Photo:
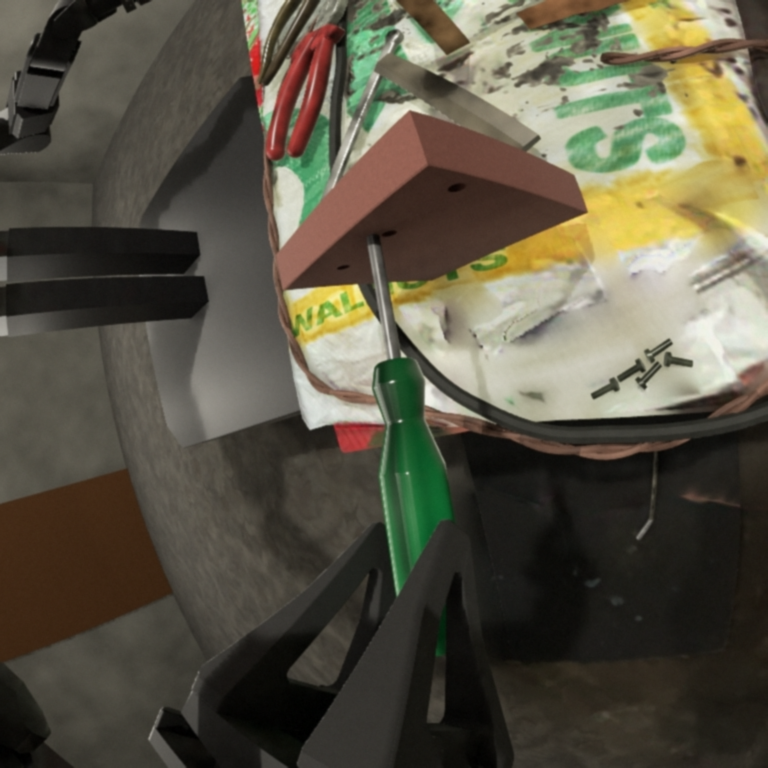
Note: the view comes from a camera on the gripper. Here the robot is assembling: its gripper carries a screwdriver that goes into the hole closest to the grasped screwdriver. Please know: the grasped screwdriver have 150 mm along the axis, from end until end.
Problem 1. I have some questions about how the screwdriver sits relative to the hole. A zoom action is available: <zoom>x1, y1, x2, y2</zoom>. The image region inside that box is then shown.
<zoom>290, 200, 410, 320</zoom>
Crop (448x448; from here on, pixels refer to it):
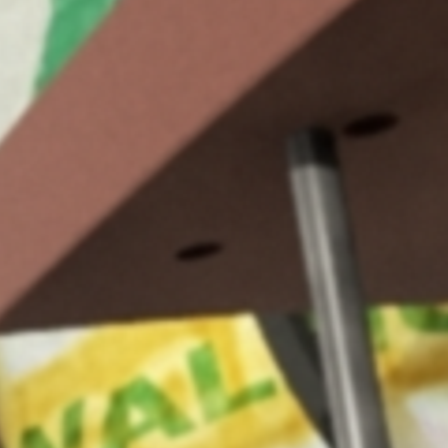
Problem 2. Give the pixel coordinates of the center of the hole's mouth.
[370, 125]
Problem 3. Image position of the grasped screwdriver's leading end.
[309, 136]
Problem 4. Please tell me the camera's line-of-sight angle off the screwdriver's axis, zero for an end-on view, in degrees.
59 deg
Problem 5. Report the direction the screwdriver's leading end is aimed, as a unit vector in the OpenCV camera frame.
[-0.16, -0.97, 0.16]
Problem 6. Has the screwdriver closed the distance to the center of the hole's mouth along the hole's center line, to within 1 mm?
Yes
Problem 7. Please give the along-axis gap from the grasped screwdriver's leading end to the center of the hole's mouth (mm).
0.5 mm
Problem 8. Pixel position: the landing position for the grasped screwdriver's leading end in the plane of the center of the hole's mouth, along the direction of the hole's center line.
[308, 132]
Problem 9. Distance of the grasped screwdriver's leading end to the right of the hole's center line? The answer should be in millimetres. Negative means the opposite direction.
-6.3
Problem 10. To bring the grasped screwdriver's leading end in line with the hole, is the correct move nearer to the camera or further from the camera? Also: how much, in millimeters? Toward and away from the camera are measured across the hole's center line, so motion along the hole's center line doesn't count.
Further, 2.3 mm
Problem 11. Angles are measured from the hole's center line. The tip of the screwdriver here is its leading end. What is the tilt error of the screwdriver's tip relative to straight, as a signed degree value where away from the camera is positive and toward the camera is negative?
+11°
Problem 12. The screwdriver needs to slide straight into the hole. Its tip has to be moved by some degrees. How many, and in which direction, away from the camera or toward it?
11 degrees, toward the camera.
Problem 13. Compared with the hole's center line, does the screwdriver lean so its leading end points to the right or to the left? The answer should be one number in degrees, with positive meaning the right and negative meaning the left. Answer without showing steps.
2
